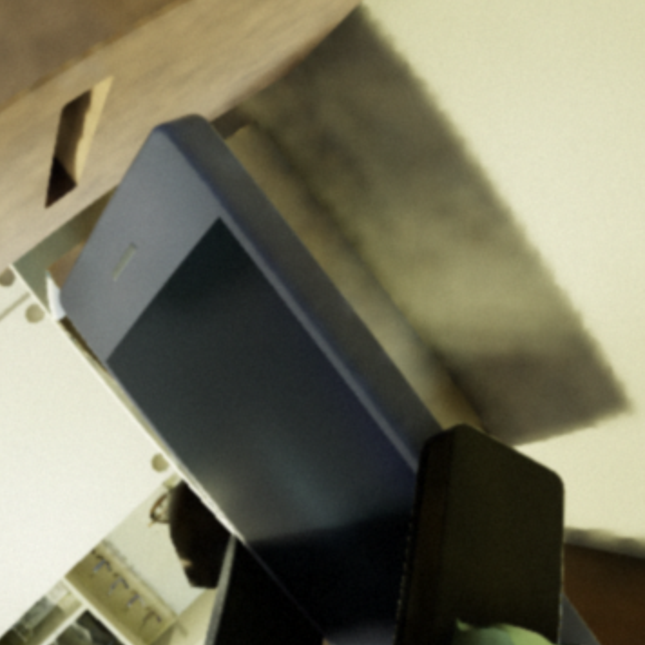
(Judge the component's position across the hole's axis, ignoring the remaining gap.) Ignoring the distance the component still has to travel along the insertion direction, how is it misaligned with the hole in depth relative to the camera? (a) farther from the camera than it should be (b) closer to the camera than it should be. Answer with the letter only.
b
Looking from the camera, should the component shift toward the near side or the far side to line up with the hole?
Far side
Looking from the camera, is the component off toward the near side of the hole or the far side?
Near side
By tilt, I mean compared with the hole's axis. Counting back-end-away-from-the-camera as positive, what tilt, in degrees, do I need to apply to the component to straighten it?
10 degrees
